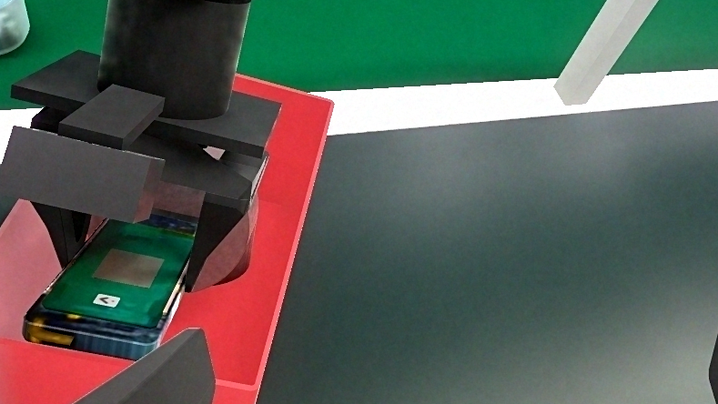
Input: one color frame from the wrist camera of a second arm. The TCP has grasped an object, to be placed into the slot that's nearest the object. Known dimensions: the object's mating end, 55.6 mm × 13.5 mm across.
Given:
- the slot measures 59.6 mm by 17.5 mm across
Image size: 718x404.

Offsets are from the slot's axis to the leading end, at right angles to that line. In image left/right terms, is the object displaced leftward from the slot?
Yes
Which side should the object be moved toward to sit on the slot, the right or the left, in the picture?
right
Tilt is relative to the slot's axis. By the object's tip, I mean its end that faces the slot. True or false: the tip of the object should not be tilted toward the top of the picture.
True
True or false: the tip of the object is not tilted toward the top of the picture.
False
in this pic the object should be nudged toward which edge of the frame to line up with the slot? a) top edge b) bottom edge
b
